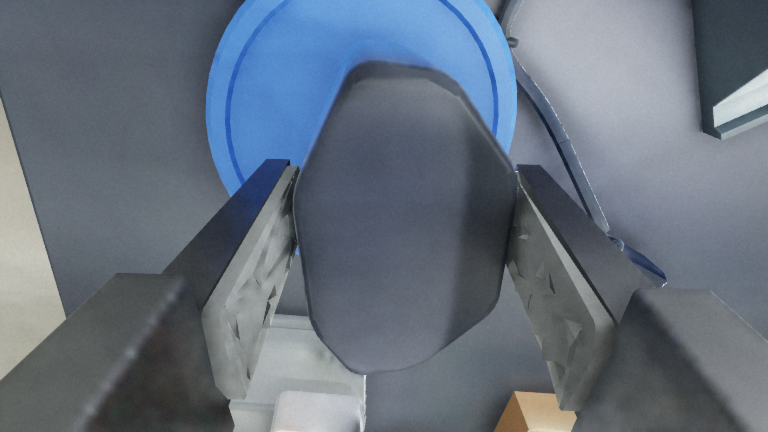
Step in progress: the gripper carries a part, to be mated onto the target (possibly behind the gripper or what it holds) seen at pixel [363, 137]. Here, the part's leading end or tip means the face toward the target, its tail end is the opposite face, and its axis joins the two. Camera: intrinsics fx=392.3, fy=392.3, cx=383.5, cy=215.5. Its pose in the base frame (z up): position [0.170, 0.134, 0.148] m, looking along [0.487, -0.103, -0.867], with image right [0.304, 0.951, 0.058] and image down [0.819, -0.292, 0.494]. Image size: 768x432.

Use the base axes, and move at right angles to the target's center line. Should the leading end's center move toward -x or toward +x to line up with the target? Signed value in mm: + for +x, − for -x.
-1.2
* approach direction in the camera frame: [-0.06, -0.49, 0.87]
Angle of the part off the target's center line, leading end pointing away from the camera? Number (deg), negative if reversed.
2.8
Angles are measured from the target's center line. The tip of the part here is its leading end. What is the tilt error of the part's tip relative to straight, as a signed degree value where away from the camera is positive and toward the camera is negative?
+2.8°
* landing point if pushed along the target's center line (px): [383, 134]
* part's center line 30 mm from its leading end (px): [401, 222]
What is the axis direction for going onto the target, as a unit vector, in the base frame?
[0.00, 0.00, -1.00]
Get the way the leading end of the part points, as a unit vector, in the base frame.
[0.04, -0.02, -1.00]
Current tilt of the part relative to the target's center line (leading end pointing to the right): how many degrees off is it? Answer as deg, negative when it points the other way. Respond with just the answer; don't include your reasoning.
-0.7
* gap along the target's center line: 25.7 mm
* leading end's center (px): [388, 166]
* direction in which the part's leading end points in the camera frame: [-0.07, -0.45, 0.89]
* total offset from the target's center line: 6.1 mm
